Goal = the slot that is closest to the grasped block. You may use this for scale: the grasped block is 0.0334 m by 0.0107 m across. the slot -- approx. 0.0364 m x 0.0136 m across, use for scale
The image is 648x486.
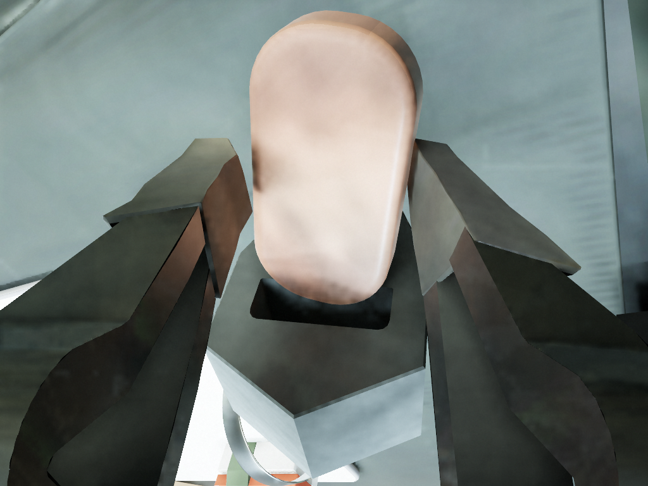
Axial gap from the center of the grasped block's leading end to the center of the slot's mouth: 1.6 mm
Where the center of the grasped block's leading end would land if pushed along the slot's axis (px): (321, 294)
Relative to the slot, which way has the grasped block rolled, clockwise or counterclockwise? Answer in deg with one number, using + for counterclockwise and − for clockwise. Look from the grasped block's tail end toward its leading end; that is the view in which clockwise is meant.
-7
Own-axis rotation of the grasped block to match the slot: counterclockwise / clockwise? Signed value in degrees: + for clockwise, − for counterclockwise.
-7
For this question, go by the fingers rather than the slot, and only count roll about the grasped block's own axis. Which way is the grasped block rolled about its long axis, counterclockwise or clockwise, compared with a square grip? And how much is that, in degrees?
Clockwise, 16 degrees
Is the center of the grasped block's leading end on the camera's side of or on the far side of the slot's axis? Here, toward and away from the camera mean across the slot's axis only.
Far side
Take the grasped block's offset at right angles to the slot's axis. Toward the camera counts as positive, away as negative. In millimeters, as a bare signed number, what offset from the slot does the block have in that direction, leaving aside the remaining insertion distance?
-2.6
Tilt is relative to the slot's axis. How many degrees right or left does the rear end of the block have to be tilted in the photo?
10° left.
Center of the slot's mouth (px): (320, 302)
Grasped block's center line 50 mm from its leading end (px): (333, 108)
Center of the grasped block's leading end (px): (320, 290)
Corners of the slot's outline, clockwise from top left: (260, 277), (393, 287), (388, 330), (246, 317)
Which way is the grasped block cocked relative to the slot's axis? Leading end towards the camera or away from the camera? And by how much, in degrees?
Towards, 6 degrees
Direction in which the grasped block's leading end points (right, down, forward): [-0.06, 0.79, 0.61]
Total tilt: 11 degrees
